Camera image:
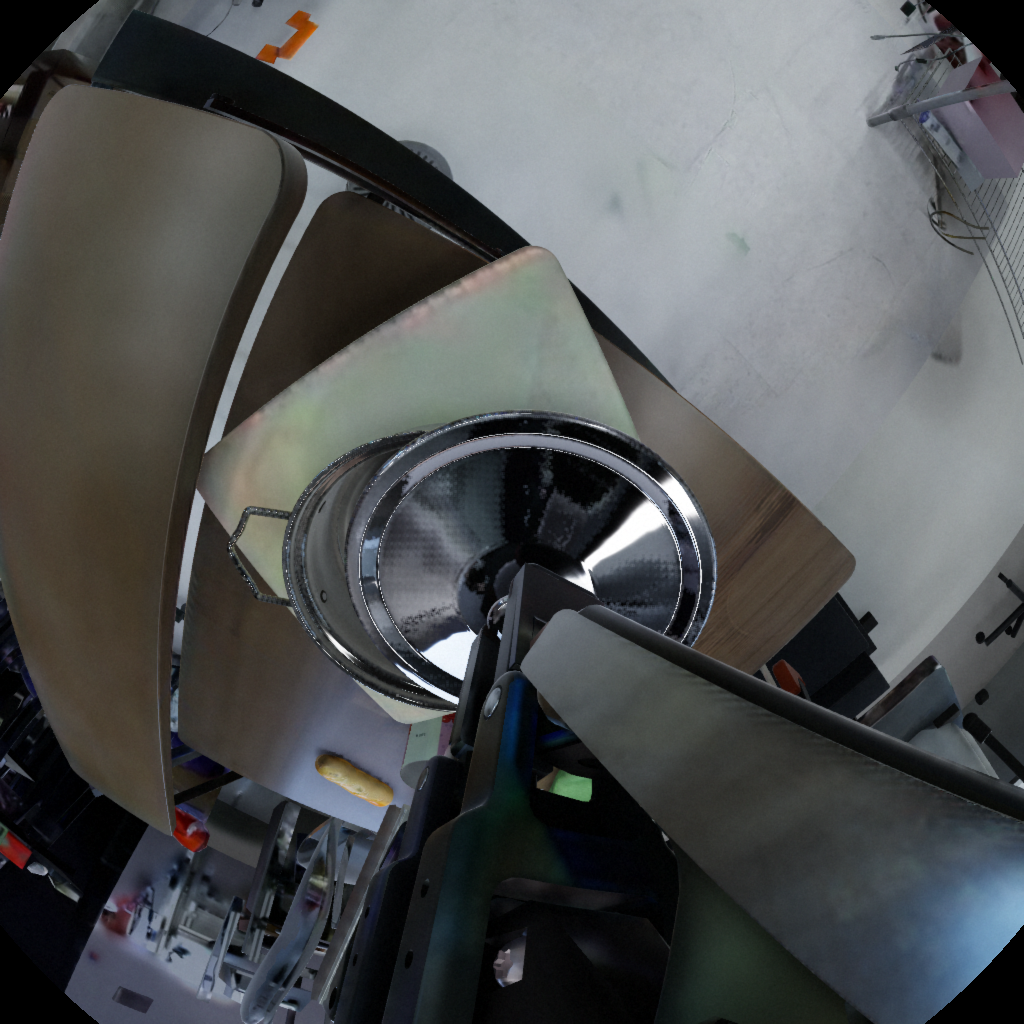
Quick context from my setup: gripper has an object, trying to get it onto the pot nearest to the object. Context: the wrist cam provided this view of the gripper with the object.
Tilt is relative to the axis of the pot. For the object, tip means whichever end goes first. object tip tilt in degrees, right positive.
4.9
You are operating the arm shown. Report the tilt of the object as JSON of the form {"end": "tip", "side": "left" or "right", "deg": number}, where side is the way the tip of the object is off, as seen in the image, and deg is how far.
{"end": "tip", "side": "right", "deg": 4.9}
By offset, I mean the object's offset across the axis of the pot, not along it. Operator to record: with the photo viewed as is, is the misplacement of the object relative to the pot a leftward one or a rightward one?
Rightward
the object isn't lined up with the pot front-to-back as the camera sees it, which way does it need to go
back, away from the camera
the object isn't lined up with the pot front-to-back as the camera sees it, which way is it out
forward, toward the camera
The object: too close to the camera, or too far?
Too close
